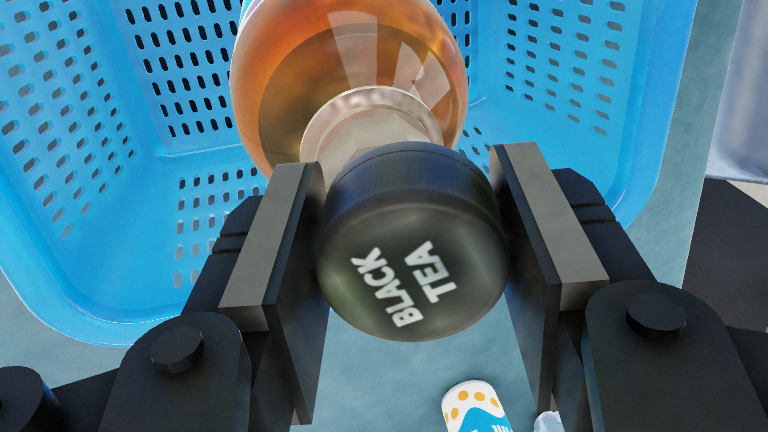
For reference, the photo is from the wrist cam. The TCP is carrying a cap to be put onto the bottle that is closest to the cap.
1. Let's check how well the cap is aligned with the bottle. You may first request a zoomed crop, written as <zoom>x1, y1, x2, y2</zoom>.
<zoom>260, 50, 550, 340</zoom>
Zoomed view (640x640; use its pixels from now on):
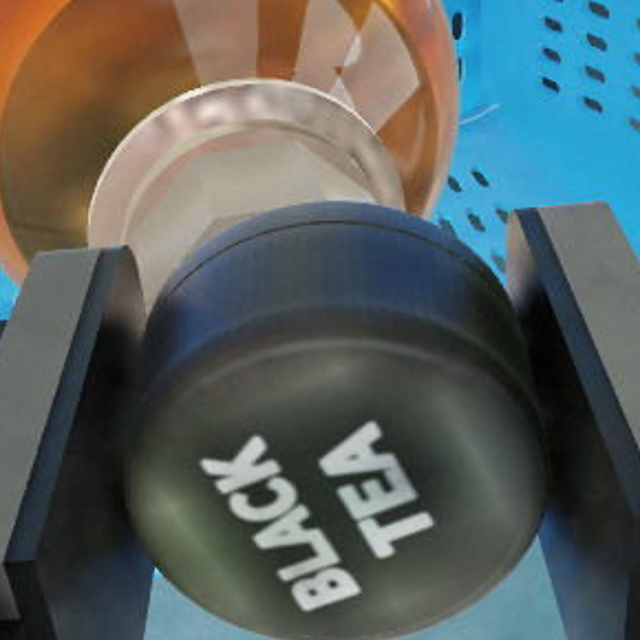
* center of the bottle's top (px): [282, 327]
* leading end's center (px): [331, 371]
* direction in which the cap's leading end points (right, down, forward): [0.02, -0.56, 0.83]
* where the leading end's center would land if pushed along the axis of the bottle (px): [302, 301]
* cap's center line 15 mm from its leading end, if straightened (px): [380, 489]
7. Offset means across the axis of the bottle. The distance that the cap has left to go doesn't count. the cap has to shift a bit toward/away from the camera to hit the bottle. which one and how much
away, 1.7 mm
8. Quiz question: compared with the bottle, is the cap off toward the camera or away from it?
Toward it
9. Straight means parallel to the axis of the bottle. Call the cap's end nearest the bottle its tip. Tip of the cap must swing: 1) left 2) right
1
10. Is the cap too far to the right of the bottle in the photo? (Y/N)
Y
